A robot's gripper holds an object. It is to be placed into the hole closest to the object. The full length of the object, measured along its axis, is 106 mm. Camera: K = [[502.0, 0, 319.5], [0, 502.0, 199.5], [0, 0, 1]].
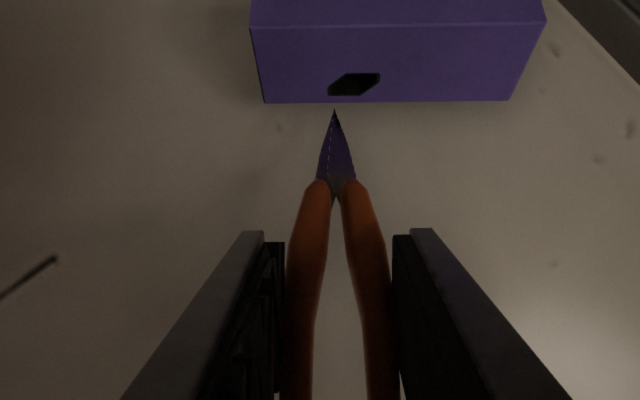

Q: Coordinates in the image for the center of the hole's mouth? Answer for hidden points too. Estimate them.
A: [353, 84]

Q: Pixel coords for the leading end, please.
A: [333, 110]

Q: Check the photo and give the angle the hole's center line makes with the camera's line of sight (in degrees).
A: 49°

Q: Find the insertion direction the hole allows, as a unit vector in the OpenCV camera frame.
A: [0.01, -0.88, 0.47]

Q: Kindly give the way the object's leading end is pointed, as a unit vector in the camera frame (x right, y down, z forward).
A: [0.00, -0.75, 0.66]

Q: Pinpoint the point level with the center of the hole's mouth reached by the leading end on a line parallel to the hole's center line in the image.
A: [333, 99]

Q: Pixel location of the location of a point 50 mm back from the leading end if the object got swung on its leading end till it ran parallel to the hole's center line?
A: [335, 310]

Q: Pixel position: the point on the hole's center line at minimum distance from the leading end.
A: [353, 96]

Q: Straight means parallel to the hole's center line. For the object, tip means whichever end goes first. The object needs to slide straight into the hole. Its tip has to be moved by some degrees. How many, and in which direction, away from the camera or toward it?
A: 14 degrees, toward the camera.

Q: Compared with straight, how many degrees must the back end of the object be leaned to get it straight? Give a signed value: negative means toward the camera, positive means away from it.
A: +14°

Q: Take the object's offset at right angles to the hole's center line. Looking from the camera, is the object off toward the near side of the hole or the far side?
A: Far side

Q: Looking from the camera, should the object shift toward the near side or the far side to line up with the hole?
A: Near side

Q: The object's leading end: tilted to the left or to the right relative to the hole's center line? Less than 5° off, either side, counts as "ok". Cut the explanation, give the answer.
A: ok

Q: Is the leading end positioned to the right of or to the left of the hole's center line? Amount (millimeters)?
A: left, 4.8 mm
